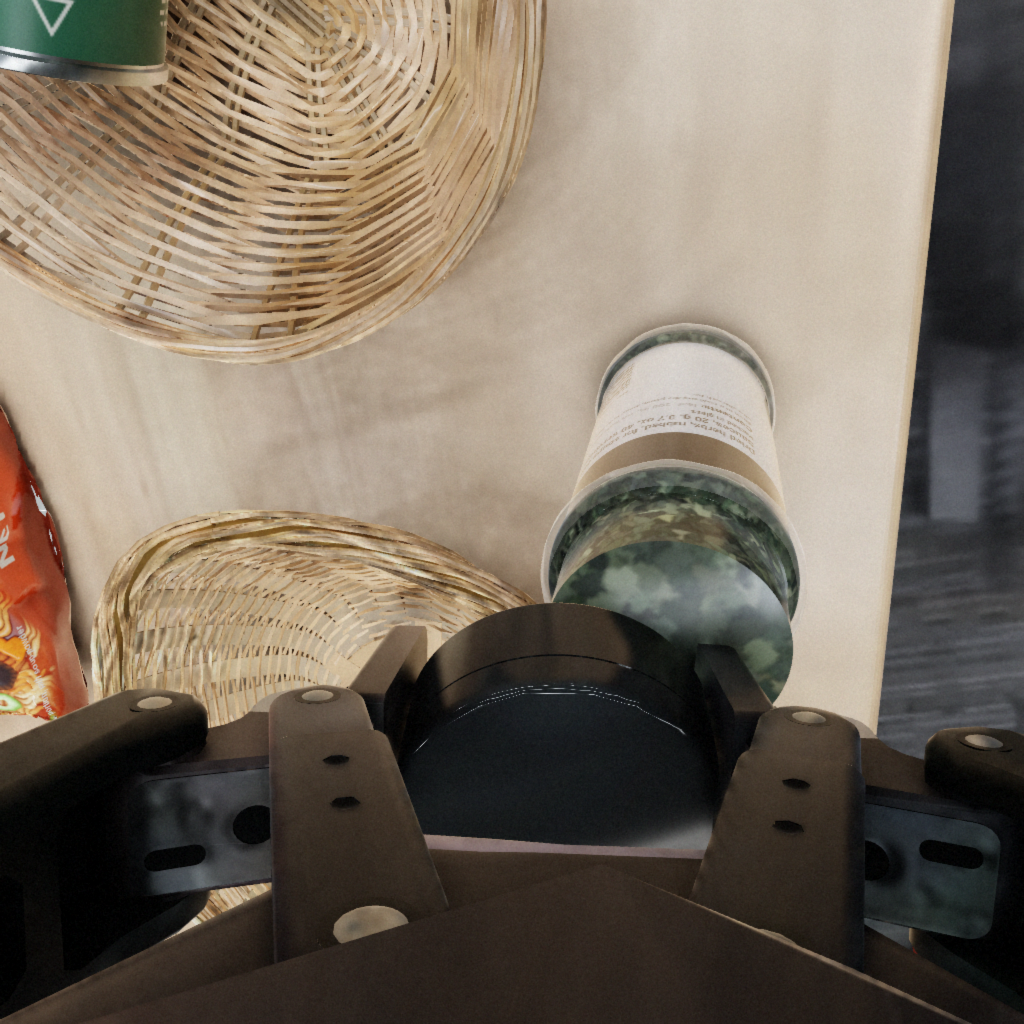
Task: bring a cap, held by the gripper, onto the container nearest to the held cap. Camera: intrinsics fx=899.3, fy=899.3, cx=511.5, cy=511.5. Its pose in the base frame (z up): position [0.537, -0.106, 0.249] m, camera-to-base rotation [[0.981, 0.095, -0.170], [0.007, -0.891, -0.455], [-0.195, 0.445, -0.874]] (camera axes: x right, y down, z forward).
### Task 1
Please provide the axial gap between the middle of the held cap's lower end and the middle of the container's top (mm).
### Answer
11.5
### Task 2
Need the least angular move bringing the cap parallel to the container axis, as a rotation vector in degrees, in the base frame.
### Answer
[0, -9, 0]
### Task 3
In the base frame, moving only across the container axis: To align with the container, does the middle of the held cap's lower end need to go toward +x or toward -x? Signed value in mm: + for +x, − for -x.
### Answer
16.3
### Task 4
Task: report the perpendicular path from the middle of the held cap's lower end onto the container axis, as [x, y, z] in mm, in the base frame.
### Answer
[16.3, 10.2, 0.0]
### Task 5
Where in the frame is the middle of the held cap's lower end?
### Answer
(557, 727)
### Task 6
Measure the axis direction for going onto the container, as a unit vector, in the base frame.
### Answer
[0.00, 0.00, -1.00]
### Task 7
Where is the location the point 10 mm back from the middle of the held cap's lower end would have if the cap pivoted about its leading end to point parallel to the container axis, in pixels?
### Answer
(547, 769)
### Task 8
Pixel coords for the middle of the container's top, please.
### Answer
(665, 648)
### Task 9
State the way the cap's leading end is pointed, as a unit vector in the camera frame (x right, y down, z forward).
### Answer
[0.04, -0.46, 0.89]
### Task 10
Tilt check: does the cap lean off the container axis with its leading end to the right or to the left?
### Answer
left
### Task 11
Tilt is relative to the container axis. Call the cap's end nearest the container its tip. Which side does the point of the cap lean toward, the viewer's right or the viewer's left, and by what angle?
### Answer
The viewer's left, 8.7°
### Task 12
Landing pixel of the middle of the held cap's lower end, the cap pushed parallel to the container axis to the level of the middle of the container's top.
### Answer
(567, 685)
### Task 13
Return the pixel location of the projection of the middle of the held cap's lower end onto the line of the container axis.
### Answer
(662, 690)
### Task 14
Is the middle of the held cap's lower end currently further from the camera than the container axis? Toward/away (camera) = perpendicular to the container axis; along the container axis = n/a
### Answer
yes
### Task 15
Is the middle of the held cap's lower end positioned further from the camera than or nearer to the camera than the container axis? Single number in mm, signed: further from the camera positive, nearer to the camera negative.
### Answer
11.3
